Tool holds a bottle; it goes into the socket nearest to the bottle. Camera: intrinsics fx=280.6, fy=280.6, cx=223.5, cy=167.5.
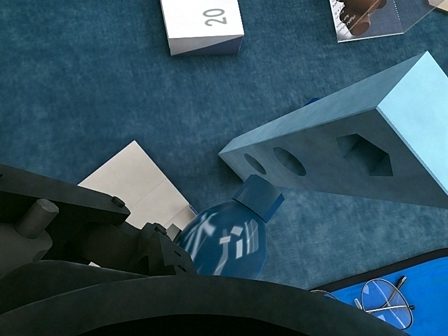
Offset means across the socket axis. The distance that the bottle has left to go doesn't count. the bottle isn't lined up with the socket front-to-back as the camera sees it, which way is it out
forward, toward the camera

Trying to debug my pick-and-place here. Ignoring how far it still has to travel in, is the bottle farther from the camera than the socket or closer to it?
Closer

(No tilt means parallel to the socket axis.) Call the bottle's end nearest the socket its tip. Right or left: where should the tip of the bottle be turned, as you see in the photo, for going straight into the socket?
right
